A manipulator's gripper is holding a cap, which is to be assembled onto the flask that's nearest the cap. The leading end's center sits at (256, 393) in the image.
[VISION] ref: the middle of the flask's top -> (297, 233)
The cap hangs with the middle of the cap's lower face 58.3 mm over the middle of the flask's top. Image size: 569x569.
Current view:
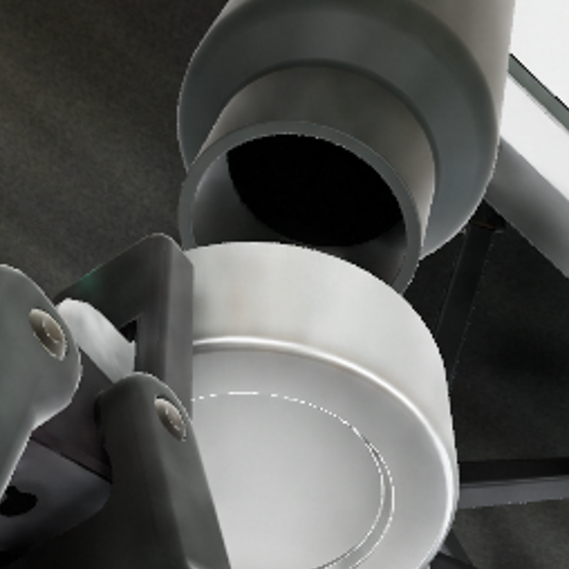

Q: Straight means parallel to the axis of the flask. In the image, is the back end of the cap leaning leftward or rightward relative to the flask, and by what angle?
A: Rightward, 10°
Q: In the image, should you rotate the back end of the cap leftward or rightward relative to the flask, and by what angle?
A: Leftward, 10°
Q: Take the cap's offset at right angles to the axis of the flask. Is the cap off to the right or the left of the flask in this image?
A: The right
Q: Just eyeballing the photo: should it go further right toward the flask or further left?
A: It should go further left.
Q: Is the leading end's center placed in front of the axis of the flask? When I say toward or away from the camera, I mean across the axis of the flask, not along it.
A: Yes
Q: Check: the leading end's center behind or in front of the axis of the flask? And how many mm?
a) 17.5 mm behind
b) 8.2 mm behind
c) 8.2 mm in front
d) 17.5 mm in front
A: c
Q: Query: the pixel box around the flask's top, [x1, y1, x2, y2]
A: [177, 120, 421, 334]
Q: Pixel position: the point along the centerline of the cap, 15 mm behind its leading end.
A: (252, 464)
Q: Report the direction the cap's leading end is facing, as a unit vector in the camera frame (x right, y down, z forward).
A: [0.07, -0.56, 0.83]
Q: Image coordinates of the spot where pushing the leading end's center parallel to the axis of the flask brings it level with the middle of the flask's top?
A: (323, 204)
